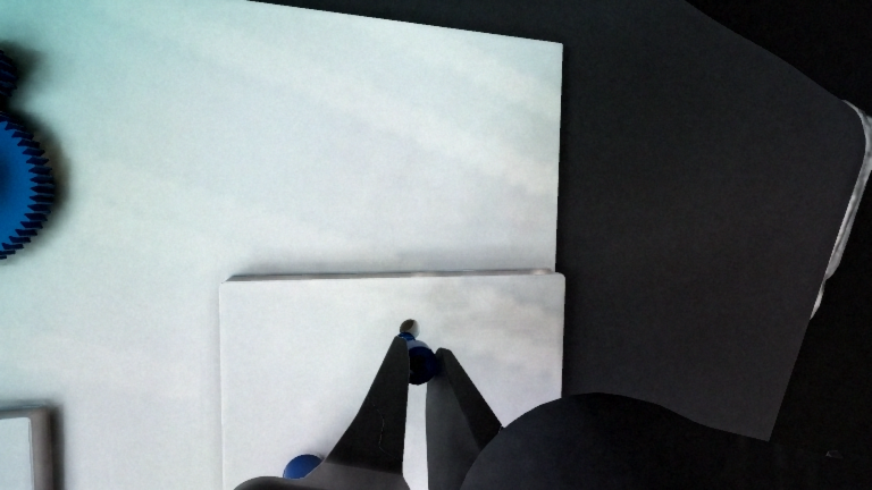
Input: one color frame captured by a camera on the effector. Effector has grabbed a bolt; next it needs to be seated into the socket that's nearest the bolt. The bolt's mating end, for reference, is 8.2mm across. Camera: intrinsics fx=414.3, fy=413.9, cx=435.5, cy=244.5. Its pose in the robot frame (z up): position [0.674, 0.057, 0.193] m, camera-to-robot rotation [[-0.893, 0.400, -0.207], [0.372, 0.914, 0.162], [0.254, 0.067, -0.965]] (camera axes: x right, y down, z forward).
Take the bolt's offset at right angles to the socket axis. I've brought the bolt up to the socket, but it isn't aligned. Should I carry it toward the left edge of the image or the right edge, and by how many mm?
The right edge, 5.7 mm

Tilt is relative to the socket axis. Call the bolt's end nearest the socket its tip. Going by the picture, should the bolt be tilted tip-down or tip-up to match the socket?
tip-up

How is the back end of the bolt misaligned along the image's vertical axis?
Tilted up

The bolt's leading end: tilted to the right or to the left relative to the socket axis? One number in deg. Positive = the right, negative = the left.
1.4

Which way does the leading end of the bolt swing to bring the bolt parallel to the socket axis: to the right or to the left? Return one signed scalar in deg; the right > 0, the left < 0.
-1.4

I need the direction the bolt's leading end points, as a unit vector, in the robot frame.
[-0.01, 0.04, -1.00]

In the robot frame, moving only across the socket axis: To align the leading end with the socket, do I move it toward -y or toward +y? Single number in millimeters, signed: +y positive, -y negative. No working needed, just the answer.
2.3

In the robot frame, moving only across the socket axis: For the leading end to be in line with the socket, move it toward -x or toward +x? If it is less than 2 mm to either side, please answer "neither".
-x

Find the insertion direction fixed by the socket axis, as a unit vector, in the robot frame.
[0.00, 0.00, -1.00]

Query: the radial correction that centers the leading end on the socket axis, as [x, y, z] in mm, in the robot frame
[-5.2, 2.3, 0.0]
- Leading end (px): (404, 341)
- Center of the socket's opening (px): (410, 329)
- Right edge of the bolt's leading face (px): (414, 341)
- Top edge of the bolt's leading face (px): (404, 331)
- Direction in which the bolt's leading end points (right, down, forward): [-0.23, -0.04, 0.97]
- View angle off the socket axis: 19.0°
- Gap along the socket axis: 17.1 mm
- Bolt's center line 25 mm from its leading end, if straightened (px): (418, 364)
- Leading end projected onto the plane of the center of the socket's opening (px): (397, 330)
